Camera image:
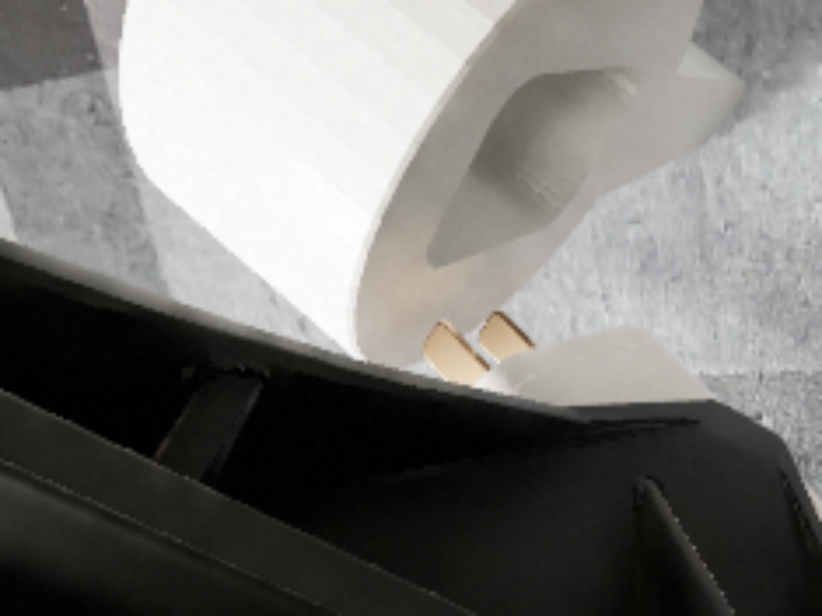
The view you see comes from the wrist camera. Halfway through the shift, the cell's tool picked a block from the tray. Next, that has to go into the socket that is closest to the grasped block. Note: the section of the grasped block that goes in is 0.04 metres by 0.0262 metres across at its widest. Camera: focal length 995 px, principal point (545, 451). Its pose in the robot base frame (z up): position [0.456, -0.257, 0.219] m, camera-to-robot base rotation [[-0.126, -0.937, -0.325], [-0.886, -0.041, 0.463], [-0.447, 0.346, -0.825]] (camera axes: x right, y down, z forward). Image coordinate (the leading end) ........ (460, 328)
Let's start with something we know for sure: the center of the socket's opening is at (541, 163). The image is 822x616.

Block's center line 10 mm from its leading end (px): (506, 377)
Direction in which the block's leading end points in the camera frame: [-0.66, -0.71, 0.25]
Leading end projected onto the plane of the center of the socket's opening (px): (434, 306)
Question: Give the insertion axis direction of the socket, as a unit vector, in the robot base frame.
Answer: [0.65, 0.76, 0.00]
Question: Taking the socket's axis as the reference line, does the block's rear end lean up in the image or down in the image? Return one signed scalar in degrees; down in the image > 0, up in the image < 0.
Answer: +5
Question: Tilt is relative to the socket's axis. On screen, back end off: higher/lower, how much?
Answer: Lower, 5°
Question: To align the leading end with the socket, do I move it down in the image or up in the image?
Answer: Up
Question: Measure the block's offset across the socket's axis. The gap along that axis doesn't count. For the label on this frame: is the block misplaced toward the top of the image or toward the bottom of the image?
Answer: Bottom
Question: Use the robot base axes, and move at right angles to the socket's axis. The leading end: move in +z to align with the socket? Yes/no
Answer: No
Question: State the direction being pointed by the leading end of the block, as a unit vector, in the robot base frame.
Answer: [0.67, 0.73, -0.15]
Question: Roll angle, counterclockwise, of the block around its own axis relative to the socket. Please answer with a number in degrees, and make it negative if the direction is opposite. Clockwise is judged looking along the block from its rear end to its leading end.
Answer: -2
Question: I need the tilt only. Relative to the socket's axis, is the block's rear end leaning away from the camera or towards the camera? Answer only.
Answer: Towards
